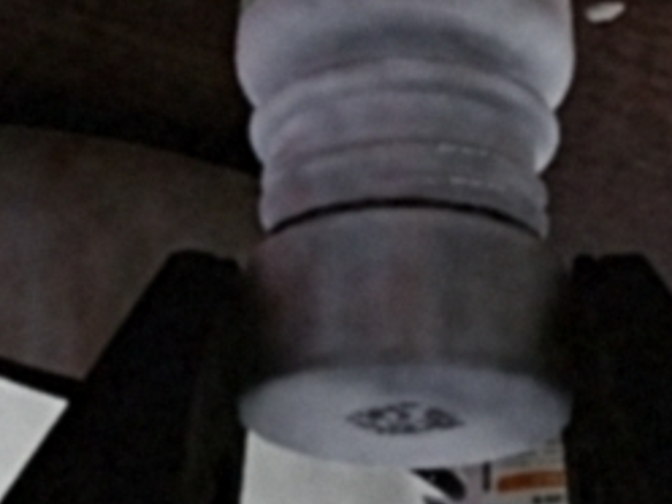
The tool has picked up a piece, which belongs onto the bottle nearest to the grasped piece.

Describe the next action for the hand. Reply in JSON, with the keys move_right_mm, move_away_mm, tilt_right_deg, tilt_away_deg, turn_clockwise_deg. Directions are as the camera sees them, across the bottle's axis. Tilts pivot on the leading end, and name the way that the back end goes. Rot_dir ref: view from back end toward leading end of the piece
{"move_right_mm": -0.2, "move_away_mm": 0.3, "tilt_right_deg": 0, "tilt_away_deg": 5, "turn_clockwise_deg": 0}

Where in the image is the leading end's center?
(405,283)

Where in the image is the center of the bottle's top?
(402,261)

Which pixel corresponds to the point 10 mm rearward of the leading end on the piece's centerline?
(404,399)

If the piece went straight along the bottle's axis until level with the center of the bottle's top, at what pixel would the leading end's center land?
(405,259)

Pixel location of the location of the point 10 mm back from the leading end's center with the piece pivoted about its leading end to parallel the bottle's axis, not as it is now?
(404,403)
